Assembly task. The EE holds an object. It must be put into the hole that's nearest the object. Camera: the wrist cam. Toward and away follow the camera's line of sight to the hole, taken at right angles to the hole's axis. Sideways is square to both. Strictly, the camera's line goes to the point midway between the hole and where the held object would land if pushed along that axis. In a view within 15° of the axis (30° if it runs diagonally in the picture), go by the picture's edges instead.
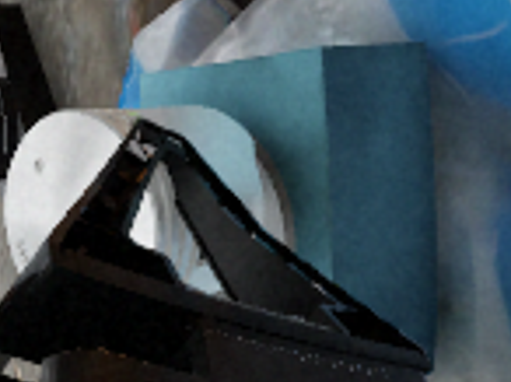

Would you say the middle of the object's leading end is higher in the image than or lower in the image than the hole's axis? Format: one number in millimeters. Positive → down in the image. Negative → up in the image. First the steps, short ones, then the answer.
Leading end at (193, 200), hole at (219, 228)
Gap along the axis ≈ 10.3 mm
Pushed straight in, it lands at (222, 195)
Its miss has a component of 31.9 px up in the image
Scale that way ≈ 3.35 px/mm
Offset = 31.9 / 3.35 = 9.5 mm
=> -9.5
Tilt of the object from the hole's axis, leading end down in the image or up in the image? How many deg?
2° up
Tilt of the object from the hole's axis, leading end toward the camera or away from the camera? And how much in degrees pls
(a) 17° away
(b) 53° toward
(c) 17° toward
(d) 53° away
a
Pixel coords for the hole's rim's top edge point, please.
(203, 135)
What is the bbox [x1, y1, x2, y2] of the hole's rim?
[168, 133, 284, 320]
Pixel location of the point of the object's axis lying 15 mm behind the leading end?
(158, 207)
